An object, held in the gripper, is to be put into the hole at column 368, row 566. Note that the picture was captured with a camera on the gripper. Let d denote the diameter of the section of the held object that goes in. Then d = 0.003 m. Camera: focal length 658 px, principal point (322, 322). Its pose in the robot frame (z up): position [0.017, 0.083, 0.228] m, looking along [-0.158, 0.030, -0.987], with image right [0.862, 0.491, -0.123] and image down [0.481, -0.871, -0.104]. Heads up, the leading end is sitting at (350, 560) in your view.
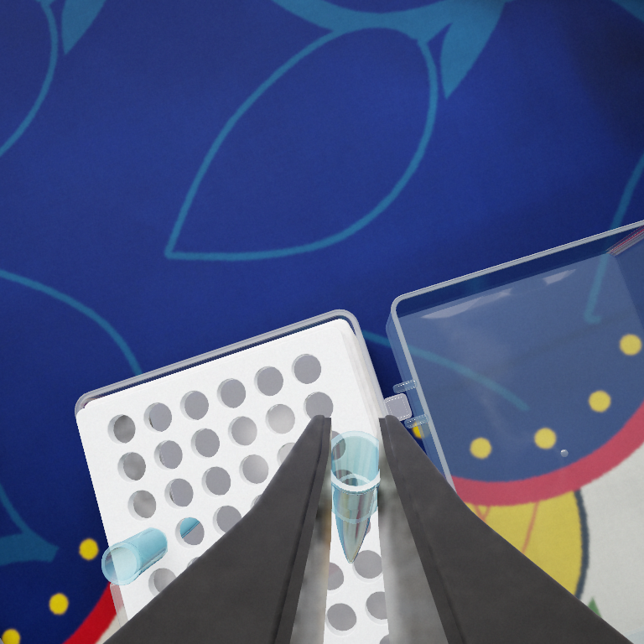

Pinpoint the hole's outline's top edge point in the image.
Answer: (368, 550)

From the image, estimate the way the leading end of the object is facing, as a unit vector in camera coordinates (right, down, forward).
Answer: [0.03, 0.52, 0.85]

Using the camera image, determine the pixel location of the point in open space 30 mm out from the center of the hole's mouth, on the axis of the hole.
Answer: (360, 604)

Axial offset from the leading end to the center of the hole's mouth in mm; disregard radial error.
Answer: Can't tell exactly when looking along the axis: about 3 to 22 mm. A side view would settle it.

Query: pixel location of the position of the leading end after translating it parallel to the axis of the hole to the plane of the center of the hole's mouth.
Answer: (352, 553)

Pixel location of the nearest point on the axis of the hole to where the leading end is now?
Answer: (366, 574)

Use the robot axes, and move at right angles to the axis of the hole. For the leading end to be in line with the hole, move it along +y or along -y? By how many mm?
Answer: 0.8 mm -y

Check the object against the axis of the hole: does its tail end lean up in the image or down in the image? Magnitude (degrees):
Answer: 25 degrees up

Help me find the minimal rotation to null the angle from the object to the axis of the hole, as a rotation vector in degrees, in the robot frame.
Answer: [24, 8, 0]

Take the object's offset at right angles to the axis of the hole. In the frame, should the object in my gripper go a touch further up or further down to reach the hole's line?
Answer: down

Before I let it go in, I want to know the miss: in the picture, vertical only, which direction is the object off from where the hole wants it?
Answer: Up

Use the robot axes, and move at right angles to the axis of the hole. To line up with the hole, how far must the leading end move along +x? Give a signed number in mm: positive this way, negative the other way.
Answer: 4.9

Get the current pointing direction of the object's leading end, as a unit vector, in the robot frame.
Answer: [0.14, -0.41, -0.90]

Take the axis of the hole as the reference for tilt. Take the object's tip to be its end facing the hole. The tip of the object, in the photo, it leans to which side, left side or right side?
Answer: left

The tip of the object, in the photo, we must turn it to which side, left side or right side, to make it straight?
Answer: right
